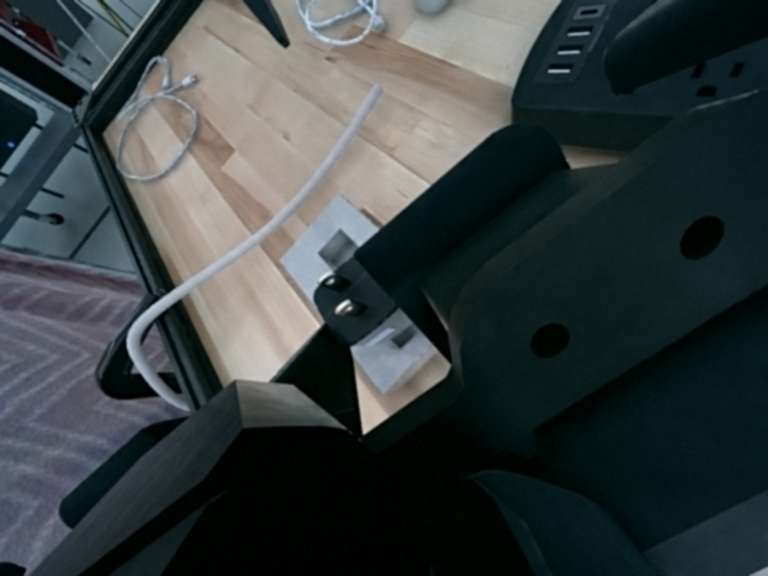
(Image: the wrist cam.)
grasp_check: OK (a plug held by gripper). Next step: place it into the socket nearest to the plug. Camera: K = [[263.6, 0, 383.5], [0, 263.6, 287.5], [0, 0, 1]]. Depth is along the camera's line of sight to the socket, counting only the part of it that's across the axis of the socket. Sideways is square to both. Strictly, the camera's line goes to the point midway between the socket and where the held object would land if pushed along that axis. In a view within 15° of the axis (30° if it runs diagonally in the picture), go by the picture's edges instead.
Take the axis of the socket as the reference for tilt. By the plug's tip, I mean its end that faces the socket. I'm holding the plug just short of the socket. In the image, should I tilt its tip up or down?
Down
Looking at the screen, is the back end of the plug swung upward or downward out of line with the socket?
downward
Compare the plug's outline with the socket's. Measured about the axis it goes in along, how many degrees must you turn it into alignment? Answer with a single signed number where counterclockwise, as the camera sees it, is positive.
+8.1 degrees
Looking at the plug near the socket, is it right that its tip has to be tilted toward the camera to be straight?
Yes
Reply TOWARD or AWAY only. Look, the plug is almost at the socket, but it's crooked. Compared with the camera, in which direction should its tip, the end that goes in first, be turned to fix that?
TOWARD
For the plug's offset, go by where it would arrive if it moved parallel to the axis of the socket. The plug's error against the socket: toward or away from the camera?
Away
